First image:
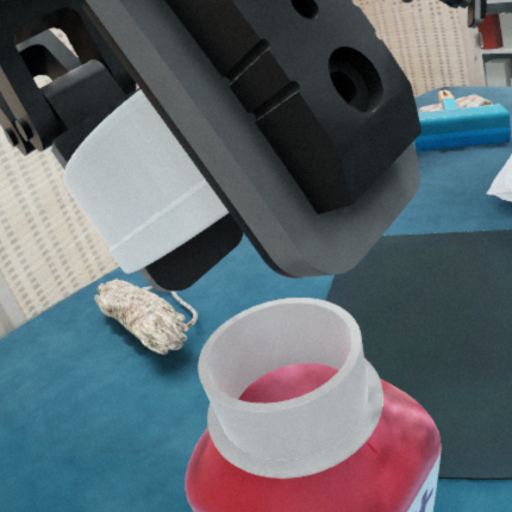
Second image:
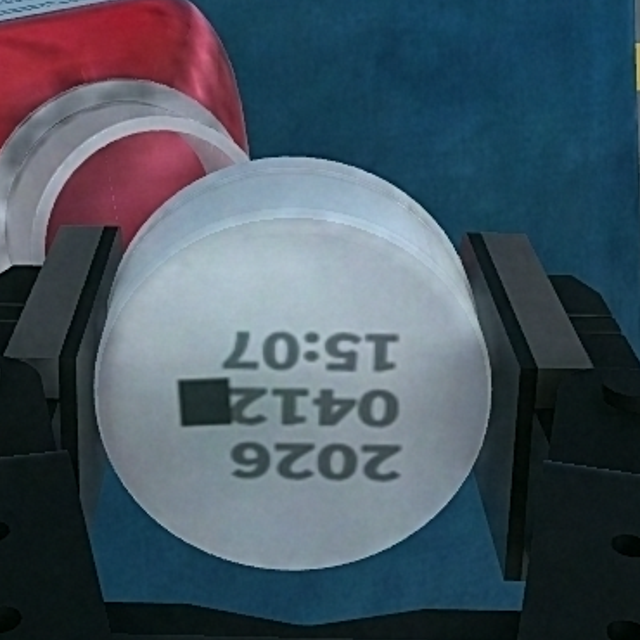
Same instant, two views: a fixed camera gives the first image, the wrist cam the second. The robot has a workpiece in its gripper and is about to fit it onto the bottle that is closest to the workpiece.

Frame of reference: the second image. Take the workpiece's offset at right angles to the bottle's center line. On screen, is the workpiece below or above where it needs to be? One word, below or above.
below

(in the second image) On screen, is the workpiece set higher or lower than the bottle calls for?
lower

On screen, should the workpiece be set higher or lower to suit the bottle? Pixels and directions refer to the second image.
higher

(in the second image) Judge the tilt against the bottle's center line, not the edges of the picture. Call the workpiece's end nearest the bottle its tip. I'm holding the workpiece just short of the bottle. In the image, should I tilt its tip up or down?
Down

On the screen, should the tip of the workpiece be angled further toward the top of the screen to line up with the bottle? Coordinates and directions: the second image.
No

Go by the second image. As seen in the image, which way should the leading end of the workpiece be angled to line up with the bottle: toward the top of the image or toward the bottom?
bottom

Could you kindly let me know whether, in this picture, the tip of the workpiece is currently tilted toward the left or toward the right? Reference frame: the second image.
The tip is tilted toward the right.

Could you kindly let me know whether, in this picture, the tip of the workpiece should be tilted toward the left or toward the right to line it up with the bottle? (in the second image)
The tip should be tilted toward the left.

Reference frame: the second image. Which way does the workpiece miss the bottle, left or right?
right
